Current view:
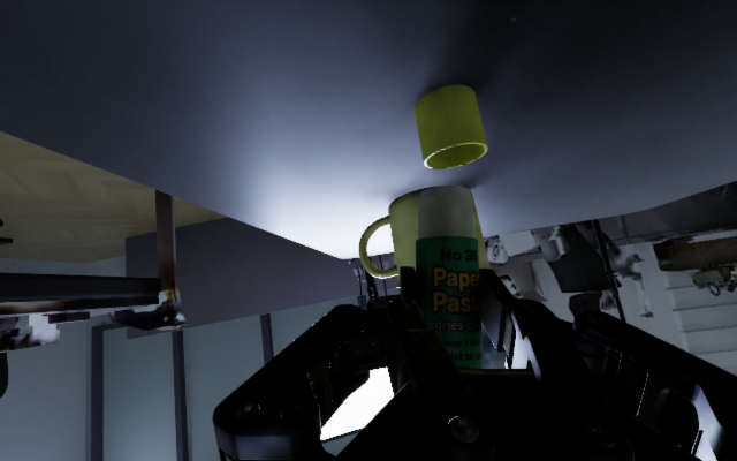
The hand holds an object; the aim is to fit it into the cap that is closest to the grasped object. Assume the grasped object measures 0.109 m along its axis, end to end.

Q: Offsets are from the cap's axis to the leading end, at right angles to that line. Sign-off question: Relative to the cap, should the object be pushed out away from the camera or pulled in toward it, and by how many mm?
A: In toward the camera, 7.8 mm
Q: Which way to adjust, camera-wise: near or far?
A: Near.
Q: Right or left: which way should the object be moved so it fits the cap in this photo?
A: right
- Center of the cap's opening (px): (455, 157)
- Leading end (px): (444, 192)
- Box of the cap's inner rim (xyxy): [426, 143, 485, 168]
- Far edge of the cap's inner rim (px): (456, 166)
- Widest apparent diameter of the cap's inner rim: 60 px
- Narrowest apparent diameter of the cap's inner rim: 20 px
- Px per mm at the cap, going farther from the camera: 0.7
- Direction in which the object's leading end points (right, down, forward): [0.02, -0.98, 0.18]
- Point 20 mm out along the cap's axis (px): (463, 196)
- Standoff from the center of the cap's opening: 0.0140 m
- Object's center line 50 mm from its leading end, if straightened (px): (464, 292)
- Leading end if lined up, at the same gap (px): (461, 184)
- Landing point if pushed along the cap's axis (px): (439, 166)
